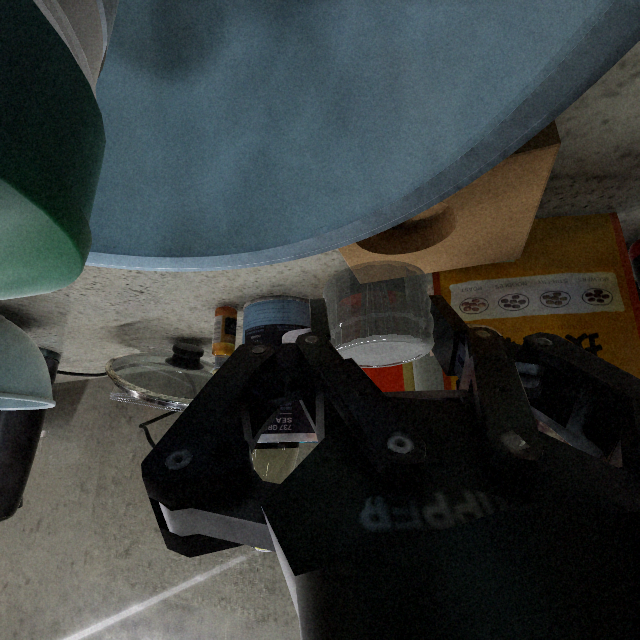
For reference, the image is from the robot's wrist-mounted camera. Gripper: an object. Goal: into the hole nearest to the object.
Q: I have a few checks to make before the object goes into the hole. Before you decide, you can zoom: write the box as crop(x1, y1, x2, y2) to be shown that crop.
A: crop(220, 120, 540, 440)
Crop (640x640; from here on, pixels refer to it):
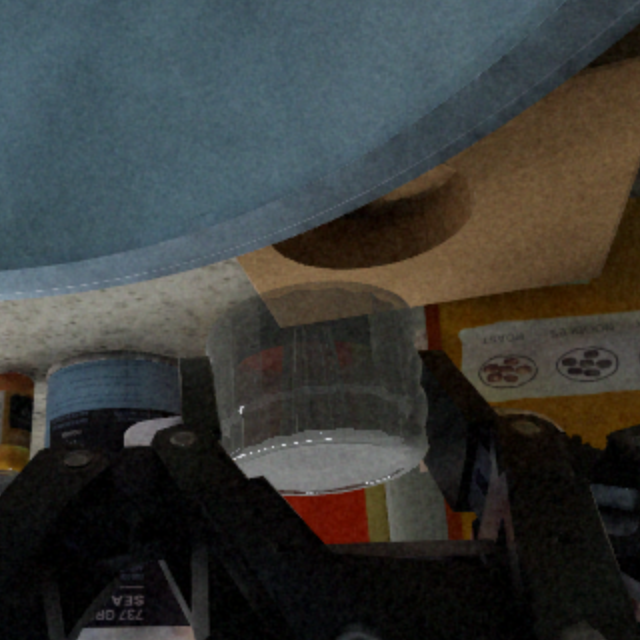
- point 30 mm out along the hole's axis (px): (378,329)
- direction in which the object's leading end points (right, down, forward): [-0.03, -0.92, 0.39]
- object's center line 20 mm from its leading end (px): (315,410)
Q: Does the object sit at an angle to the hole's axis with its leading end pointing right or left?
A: left
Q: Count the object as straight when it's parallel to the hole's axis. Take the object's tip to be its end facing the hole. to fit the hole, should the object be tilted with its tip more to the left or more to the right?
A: right
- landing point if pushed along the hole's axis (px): (300,229)
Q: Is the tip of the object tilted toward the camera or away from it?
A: away
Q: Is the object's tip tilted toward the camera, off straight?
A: No.
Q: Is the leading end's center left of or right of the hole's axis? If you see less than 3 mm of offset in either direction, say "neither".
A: left
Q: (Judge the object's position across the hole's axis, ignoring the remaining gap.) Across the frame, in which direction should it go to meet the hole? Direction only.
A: right
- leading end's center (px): (308,334)
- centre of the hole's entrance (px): (367,220)
